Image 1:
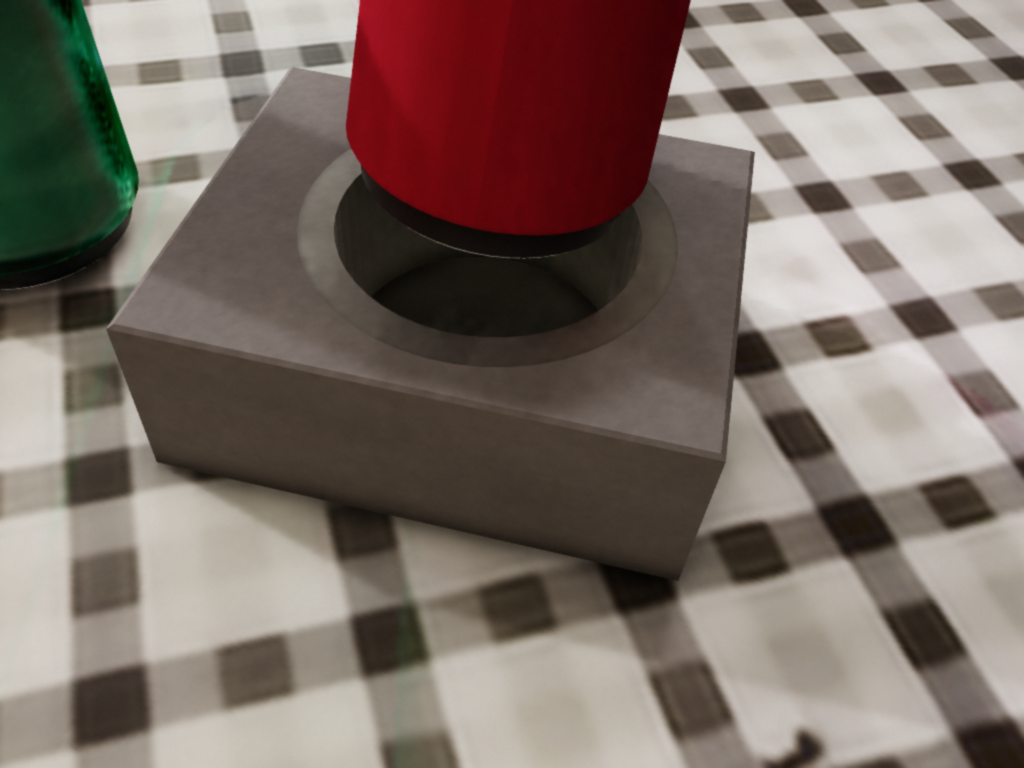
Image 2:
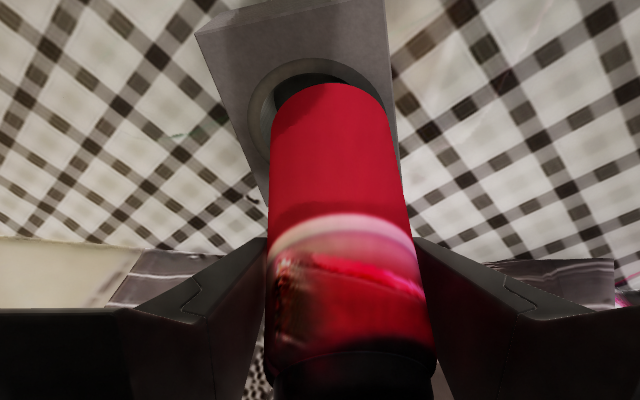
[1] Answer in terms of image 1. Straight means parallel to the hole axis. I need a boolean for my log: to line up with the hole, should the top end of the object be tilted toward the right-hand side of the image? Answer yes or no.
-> no

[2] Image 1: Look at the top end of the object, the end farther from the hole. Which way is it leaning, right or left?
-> Right

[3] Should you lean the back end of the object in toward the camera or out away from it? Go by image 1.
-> toward

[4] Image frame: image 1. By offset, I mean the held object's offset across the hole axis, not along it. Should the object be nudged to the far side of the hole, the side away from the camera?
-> No

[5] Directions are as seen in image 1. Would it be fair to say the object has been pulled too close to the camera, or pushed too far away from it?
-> pushed
